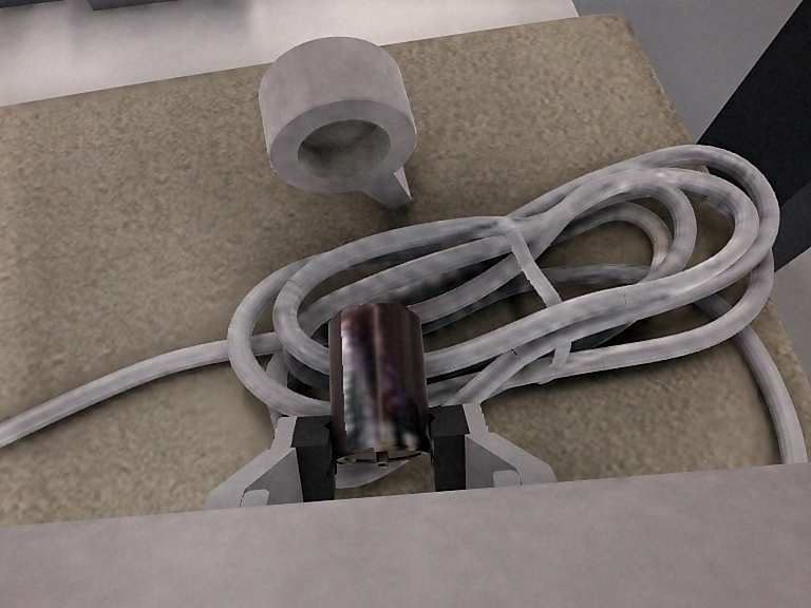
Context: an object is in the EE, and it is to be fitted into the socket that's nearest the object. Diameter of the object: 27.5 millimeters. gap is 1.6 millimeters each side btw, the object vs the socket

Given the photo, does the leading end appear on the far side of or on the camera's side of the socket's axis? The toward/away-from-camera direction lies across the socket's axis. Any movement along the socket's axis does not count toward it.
far side
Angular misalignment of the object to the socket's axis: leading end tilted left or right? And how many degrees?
right, 8°
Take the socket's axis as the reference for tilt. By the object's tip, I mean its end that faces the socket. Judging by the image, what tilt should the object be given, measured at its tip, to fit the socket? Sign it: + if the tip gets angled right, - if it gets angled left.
-8°
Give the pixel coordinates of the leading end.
(374, 318)
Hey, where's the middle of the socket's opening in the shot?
(344, 151)
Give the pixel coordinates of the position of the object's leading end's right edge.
(419, 314)
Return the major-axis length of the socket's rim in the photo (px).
94 px
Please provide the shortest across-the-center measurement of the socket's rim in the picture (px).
58 px
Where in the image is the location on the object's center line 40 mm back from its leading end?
(382, 454)
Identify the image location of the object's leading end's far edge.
(377, 332)
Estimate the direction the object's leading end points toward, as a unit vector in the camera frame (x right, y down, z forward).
[-0.07, -0.93, 0.37]
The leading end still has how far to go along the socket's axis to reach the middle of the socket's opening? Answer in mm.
57 mm
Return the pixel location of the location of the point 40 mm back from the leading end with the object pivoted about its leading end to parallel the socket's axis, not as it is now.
(403, 451)
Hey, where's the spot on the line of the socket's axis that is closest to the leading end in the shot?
(379, 310)
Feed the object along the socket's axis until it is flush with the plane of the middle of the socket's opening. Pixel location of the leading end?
(340, 161)
